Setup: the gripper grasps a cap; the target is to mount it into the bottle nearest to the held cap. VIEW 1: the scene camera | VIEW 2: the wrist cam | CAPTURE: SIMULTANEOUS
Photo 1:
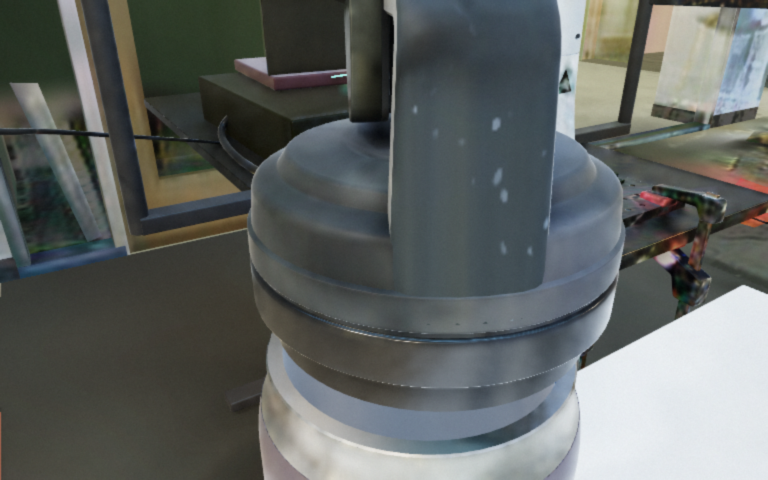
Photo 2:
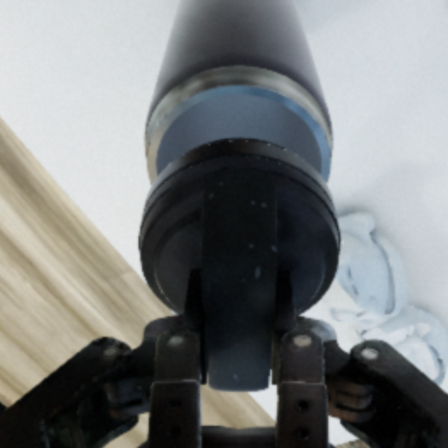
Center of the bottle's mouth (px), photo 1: [419, 339]
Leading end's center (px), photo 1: [428, 306]
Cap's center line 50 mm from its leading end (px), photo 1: [435, 84]
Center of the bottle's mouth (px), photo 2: [238, 168]
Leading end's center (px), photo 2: [239, 210]
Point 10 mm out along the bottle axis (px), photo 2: [239, 182]
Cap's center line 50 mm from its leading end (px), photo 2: [239, 300]
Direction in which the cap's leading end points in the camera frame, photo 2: [0.05, -0.65, 0.75]
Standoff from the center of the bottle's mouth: 16.1 mm
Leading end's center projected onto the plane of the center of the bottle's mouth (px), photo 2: [239, 187]
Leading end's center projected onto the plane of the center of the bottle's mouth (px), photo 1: [425, 363]
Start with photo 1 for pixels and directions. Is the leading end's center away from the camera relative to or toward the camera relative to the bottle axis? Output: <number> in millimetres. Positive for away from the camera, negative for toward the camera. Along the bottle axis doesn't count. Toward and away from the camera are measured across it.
-9.6
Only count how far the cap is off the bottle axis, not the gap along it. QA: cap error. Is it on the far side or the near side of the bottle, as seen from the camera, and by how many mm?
Near side, 9.6 mm
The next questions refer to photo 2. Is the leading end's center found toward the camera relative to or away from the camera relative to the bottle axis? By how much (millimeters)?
Away, 9.8 mm
